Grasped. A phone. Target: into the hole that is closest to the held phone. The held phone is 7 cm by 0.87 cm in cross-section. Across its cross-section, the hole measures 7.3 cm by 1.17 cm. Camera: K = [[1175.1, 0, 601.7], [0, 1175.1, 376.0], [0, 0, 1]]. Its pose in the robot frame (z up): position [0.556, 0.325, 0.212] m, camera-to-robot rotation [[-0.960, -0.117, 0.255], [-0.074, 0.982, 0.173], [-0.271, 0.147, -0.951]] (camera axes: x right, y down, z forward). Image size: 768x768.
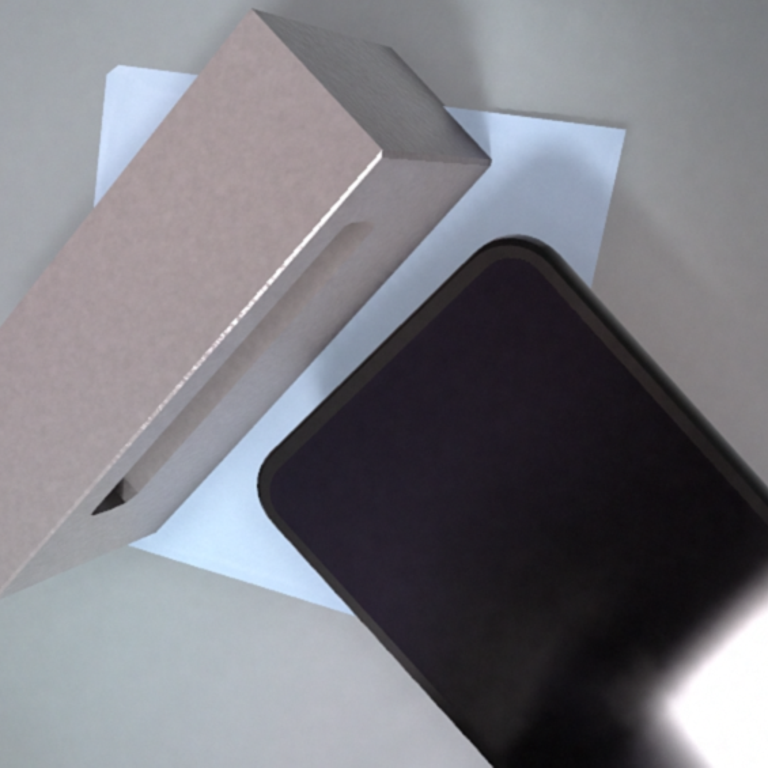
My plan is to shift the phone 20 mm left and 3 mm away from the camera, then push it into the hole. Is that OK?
Not yet. Swing the phone's tail end 5 deg toward the camera, pivoting on its leading end. Then make that move, and push it straight in.
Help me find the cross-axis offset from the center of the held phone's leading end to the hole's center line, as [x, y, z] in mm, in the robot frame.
[12.5, 14.4, 7.2]
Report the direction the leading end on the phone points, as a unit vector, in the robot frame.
[0.73, -0.68, 0.08]
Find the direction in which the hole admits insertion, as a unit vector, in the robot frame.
[0.76, -0.65, 0.00]
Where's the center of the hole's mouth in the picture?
(230, 373)
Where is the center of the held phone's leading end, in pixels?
(374, 351)
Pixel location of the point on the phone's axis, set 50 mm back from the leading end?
(572, 571)
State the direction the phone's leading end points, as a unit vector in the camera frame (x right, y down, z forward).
[-0.67, -0.74, -0.01]
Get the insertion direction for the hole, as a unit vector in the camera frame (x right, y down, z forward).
[-0.68, -0.73, 0.08]
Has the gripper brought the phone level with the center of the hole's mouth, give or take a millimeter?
no
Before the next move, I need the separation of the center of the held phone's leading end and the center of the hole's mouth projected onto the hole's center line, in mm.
14 mm
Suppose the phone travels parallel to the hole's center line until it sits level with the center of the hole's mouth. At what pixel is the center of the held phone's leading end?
(320, 292)
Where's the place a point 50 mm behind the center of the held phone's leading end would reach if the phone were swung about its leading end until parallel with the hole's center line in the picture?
(574, 572)
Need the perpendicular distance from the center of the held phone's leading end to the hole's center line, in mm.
20 mm
